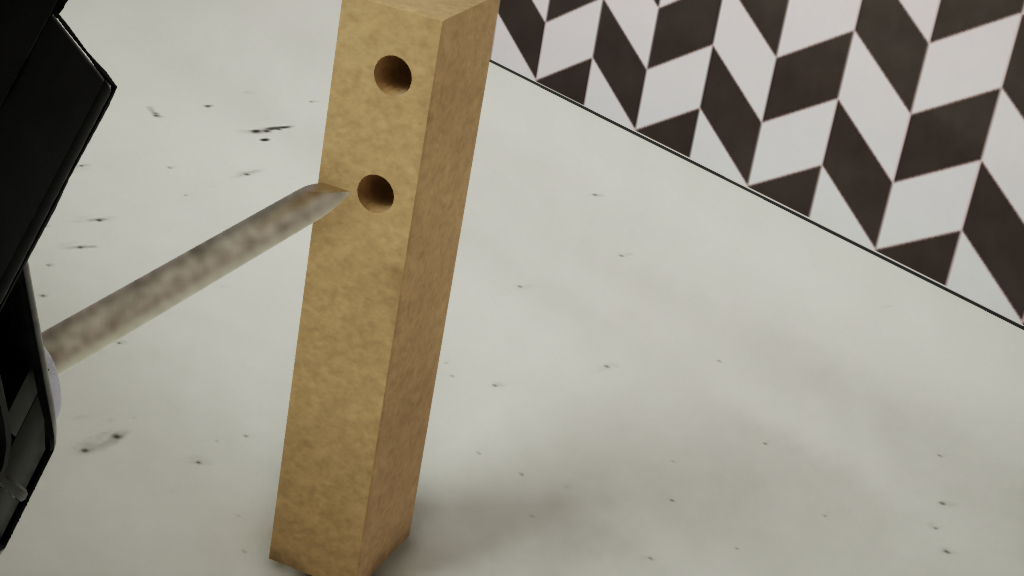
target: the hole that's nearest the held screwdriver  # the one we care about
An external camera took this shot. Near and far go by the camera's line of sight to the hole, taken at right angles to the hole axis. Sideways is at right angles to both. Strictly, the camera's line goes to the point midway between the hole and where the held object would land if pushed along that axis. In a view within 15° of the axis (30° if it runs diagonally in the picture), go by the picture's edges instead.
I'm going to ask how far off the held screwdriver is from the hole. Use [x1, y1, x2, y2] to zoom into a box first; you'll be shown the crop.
[170, 0, 440, 270]
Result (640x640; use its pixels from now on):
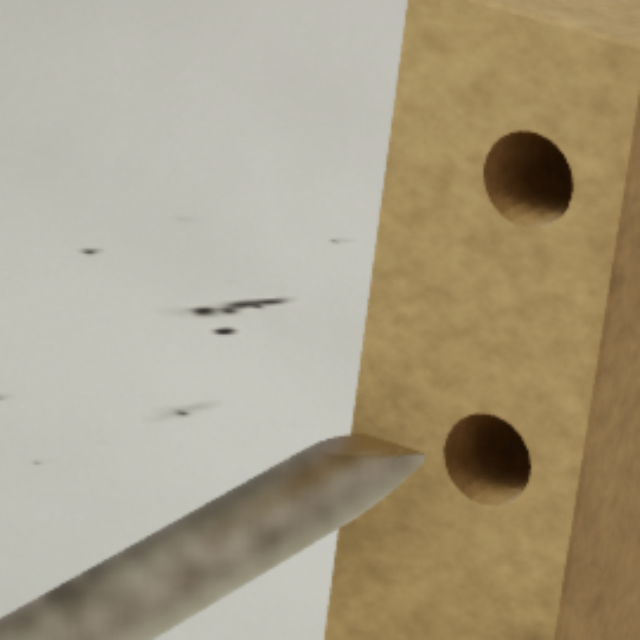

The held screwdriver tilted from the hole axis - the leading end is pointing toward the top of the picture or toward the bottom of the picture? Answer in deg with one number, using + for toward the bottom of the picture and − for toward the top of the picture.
0.4

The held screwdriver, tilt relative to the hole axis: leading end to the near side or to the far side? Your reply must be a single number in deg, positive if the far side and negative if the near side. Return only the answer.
0.3

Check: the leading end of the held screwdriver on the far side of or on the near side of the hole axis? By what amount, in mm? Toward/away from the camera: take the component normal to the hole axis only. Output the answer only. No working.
near side, 3 mm

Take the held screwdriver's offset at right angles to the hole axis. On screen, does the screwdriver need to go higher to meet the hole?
No

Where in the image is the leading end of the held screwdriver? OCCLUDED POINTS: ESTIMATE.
(392, 447)

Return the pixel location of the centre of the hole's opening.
(487, 460)

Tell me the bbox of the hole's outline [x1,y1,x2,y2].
[443, 413, 530, 506]

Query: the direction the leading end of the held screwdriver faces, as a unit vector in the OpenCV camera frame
[0.38, -0.32, 0.87]

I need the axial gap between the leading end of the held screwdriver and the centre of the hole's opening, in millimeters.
13 mm

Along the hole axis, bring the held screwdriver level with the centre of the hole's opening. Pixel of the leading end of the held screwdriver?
(493, 388)
